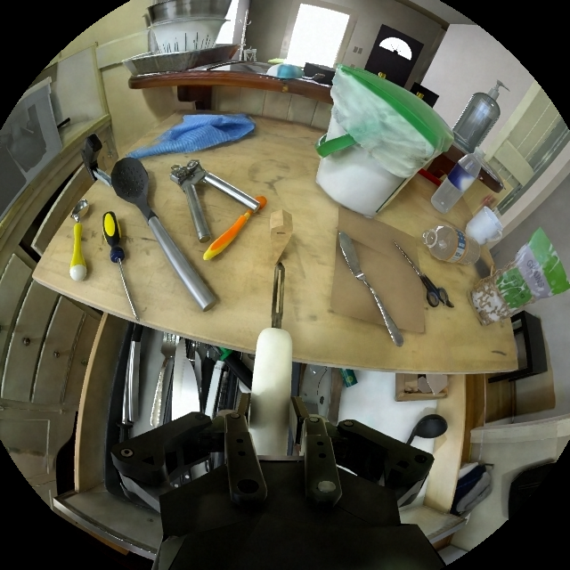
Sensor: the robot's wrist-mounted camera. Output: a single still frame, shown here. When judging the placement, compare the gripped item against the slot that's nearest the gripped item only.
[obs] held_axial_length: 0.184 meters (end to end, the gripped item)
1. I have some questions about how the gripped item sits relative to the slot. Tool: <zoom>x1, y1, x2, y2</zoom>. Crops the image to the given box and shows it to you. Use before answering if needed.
<zoom>240, 200, 340, 300</zoom>
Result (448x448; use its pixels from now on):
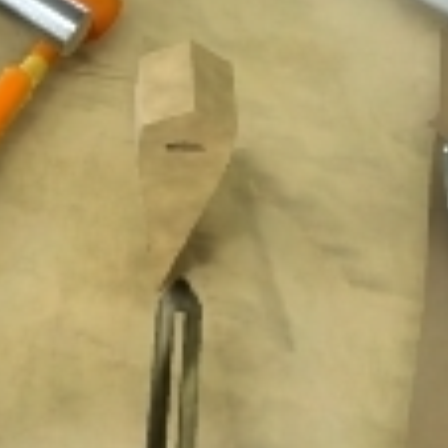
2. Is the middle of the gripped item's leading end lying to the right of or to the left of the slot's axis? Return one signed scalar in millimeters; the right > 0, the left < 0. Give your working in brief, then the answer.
Leading end at [182, 277], slot at [186, 146]
Gap along the axis ≈ 41.4 mm
Pushed straight in, it lands at [176, 133]
Its miss has a component of 9.0 px to the left
Scale that way ≈ 4.1 px/mm
Offset = 9.0 / 4.1 = 2.2 mm
Answer: -2.2
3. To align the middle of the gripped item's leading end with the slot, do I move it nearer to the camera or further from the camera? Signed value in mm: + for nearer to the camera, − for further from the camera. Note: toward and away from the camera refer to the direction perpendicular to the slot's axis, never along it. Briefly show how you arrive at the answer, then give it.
Leading end at [182, 277], slot at [186, 146]
Gap along the axis ≈ 41.4 mm
Pushed straight in, it lands at [176, 133]
Its miss has a component of 13.0 px nearer to the camera
Scale that way ≈ 2.68 px/mm
Offset = 13.0 / 2.68 = 4.9 mm
Answer: -4.9
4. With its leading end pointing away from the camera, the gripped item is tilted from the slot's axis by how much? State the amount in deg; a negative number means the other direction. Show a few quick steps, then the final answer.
Leading end at [182, 277]
30 mm back along its center line: [172, 396]
If it were straight, that would be at [187, 401]
The difference has a component of 5.2 px nearer to the camera
At about 2.18 px/mm, that's 5.2 / 2.18 = 2.4 mm
Its tail end leans asin(2.4 / 30) = 5° that way, so its leading end points further from the camera
Answer: +5
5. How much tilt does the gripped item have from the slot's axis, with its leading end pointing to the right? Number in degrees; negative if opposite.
+6
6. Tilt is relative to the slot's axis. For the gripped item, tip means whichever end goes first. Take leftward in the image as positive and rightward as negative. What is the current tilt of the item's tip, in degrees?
-6°
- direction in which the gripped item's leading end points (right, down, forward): [0.06, -0.85, 0.52]
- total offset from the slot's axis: 5.3 mm
